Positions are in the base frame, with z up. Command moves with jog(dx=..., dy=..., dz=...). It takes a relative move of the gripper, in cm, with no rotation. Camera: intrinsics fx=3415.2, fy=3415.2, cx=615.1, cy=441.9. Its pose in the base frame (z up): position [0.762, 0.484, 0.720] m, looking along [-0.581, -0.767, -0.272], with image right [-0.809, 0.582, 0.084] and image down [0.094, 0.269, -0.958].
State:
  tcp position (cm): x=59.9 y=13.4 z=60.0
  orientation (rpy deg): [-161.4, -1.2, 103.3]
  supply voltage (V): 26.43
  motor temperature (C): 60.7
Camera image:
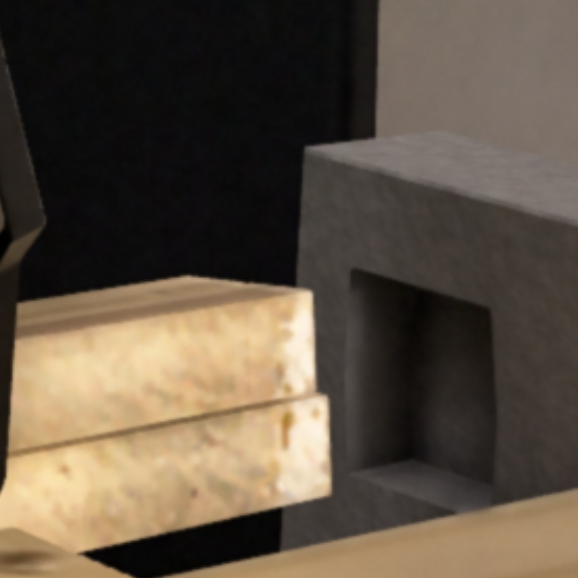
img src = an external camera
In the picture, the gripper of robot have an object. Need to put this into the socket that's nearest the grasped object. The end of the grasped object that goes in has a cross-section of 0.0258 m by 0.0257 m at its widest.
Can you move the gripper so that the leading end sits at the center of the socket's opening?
jog(dx=-3.1, dy=-1.0, dz=-0.7)
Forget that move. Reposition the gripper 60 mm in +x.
jog(dx=6.0, dy=0.0, dz=0.0)
